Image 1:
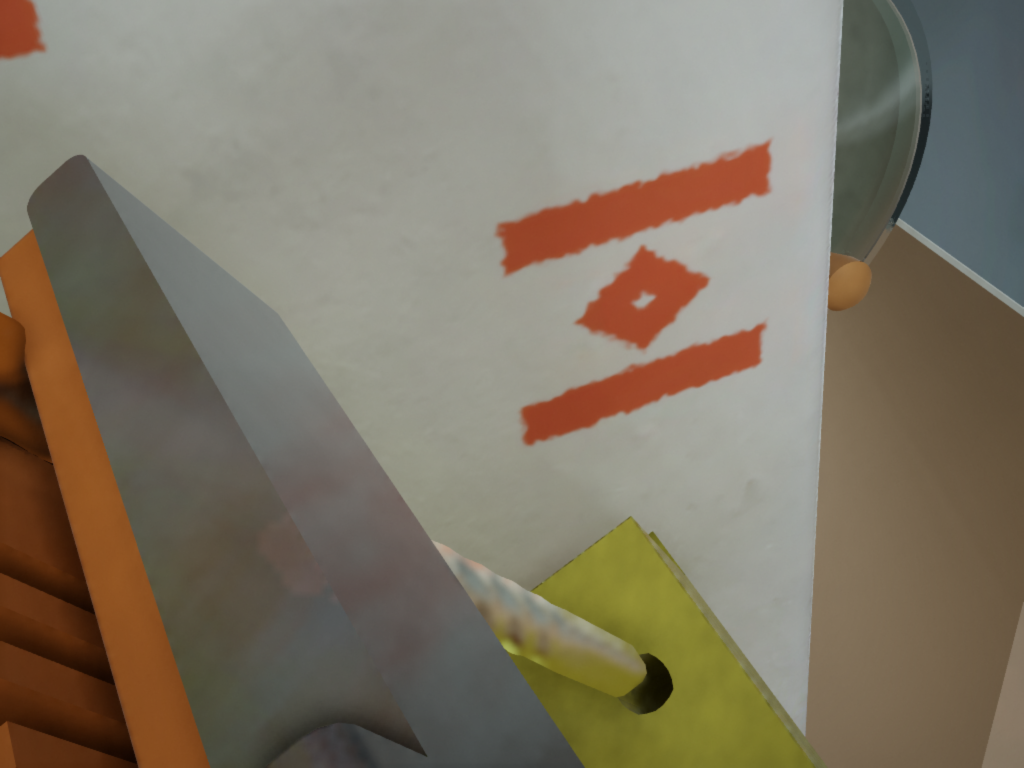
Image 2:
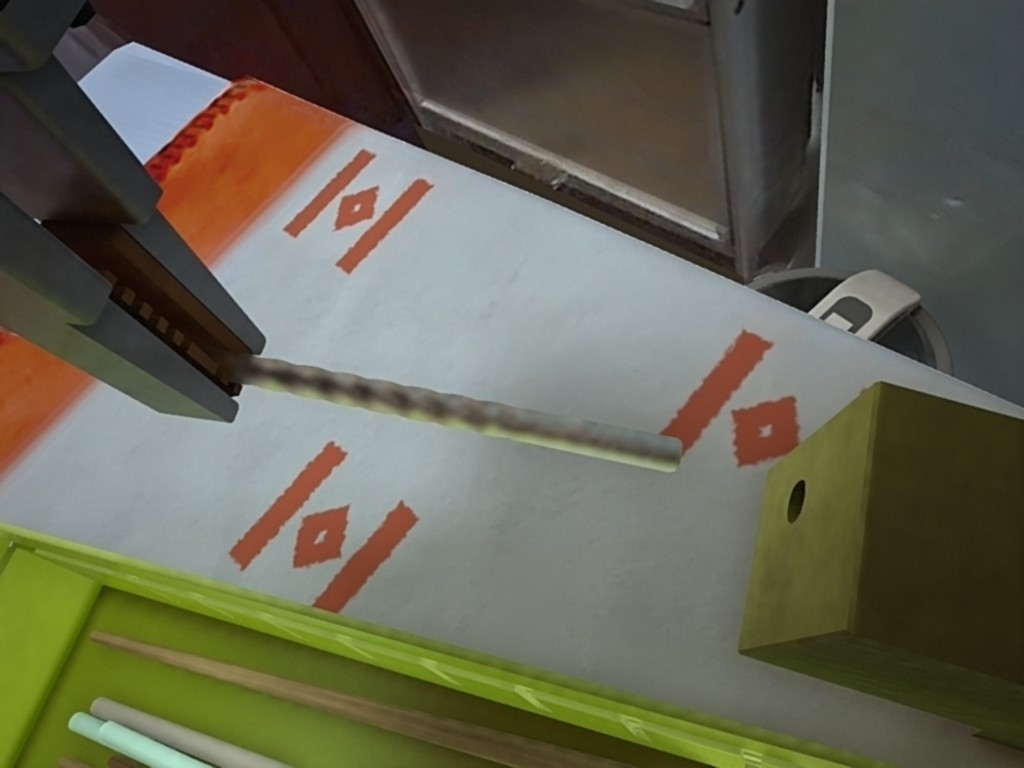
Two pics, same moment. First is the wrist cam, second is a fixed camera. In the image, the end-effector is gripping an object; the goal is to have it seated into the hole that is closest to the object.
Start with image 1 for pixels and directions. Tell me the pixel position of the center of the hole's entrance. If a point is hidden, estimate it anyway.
(643, 683)
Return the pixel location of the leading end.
(623, 670)
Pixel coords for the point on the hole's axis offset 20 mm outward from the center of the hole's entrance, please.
(605, 661)
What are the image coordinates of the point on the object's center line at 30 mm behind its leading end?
(520, 621)
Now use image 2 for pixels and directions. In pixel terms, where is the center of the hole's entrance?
(796, 501)
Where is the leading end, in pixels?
(679, 456)
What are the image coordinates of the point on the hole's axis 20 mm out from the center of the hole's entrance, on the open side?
(677, 466)
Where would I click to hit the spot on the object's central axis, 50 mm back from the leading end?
(390, 397)
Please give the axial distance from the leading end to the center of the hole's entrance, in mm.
20.3 mm
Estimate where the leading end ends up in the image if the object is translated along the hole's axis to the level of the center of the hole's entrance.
(801, 491)
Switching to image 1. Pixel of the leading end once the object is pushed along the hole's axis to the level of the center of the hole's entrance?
(659, 691)
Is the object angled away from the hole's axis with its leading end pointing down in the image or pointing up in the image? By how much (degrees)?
down, 1.2 deg
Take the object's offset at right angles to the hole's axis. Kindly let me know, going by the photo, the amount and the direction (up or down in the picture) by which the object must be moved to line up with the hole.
Up, 1.1 mm
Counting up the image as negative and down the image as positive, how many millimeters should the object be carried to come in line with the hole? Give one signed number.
-1.1 mm
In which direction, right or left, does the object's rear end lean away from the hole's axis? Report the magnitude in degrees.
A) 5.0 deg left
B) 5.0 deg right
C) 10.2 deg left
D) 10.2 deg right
A
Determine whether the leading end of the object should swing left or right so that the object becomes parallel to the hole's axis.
left
